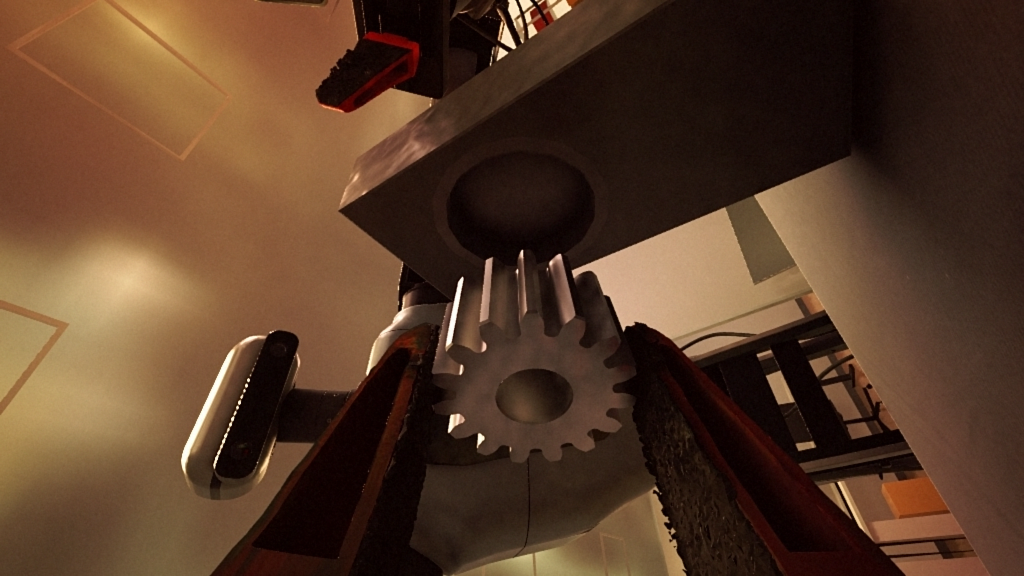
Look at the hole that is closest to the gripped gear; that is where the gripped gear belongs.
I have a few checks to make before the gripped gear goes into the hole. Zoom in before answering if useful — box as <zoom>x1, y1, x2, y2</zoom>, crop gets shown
<zoom>300, 30, 800, 530</zoom>
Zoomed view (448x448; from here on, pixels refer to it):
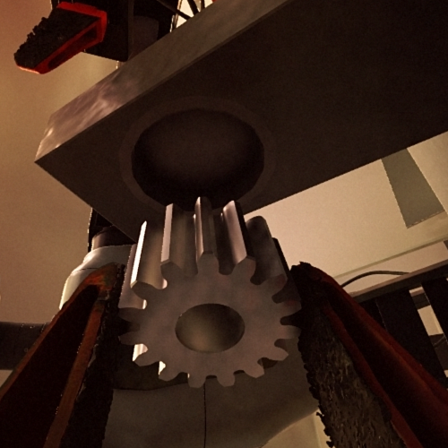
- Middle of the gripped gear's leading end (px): [205, 263]
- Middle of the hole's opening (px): [197, 166]
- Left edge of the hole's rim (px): [131, 171]
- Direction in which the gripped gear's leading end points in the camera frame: [-0.01, -0.52, 0.86]
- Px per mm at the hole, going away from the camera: 2.2
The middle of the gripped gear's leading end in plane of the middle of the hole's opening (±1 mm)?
No
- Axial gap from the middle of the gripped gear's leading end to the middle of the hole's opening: 40.1 mm
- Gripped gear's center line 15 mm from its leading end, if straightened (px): [208, 311]
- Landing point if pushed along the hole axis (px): [199, 168]
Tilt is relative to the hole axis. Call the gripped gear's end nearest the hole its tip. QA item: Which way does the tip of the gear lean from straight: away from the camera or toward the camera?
The tip leans 20° away from the camera.
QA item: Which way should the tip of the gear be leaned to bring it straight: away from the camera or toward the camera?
The tip should be leaned 20° toward the camera.
